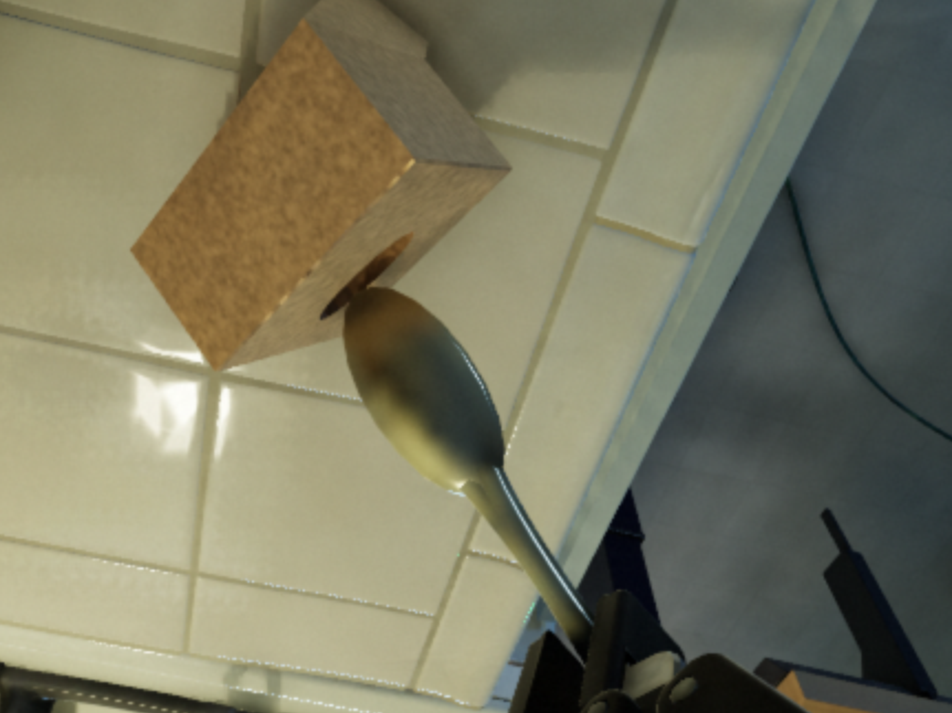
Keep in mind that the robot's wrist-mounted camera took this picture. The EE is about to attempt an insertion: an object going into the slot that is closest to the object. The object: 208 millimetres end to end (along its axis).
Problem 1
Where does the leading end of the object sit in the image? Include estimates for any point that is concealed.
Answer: (354, 294)

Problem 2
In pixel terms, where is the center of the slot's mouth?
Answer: (365, 277)

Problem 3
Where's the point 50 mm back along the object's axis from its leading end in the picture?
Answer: (465, 457)

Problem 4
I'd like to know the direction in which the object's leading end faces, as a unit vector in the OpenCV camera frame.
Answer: [-0.55, -0.80, 0.24]

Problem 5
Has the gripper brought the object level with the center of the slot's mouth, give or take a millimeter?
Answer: yes

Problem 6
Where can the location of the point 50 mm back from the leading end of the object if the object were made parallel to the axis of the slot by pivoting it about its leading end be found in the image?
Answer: (473, 453)

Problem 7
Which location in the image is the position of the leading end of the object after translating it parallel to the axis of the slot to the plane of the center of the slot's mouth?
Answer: (354, 293)

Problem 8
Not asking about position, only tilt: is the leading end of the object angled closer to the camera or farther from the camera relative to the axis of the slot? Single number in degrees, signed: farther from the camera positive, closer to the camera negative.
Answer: +5.2

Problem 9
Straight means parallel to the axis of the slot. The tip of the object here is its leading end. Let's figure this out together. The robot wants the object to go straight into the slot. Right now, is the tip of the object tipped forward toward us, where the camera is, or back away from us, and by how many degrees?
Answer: Back away from us, 5.2 degrees.

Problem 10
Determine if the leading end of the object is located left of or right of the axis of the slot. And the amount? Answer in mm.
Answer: left, 4.7 mm

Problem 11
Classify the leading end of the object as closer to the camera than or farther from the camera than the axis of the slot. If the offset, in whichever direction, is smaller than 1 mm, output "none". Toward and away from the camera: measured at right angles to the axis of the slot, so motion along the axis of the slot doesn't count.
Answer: farther

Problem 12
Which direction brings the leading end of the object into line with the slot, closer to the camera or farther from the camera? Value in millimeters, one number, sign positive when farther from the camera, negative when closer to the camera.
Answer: -5.7

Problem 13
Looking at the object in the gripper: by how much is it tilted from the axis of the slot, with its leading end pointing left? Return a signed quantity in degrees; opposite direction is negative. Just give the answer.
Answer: -2.5
